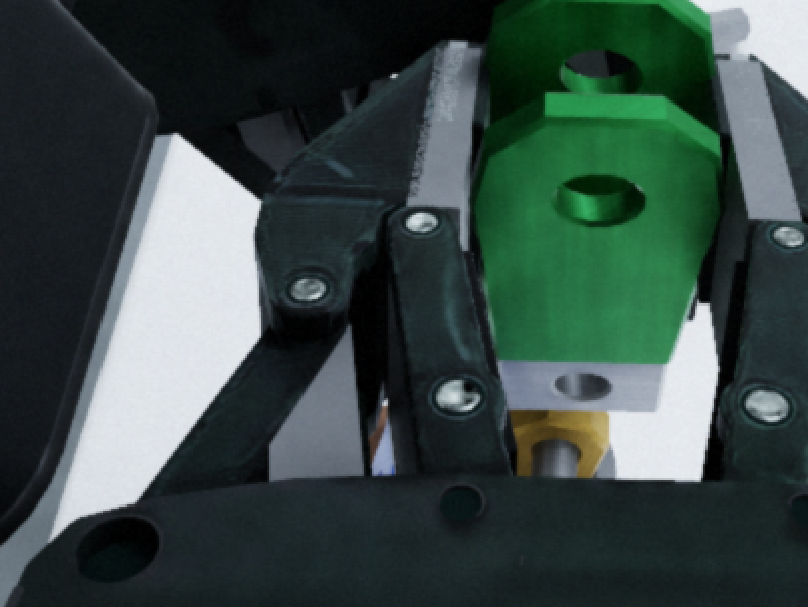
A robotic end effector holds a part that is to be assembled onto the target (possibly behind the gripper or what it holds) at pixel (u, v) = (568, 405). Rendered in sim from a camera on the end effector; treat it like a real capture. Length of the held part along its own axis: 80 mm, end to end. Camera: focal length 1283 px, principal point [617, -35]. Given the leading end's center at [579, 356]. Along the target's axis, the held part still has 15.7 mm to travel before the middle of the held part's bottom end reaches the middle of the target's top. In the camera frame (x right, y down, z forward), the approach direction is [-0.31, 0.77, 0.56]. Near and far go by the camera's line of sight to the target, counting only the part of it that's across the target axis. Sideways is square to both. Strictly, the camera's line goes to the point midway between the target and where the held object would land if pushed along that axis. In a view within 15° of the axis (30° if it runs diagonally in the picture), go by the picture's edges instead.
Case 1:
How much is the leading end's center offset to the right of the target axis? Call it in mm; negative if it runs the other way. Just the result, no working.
-1.9
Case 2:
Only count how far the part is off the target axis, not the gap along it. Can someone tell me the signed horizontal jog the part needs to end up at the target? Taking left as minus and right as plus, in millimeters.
+1.9 mm
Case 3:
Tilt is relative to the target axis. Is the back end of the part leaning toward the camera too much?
Yes
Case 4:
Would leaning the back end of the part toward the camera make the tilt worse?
Yes
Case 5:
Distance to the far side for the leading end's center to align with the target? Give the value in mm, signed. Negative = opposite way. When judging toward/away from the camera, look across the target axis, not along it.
2.6
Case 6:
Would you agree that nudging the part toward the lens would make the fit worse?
Yes
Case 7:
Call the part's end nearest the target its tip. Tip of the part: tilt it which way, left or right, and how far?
10° to the left
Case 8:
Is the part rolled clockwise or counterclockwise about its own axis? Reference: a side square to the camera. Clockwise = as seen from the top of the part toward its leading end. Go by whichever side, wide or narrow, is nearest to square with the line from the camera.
counterclockwise
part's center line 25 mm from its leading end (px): [586, 278]
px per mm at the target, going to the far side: 4.8
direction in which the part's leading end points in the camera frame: [-0.06, 0.69, 0.72]
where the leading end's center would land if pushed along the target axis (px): [552, 411]
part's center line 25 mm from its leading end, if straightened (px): [626, 258]
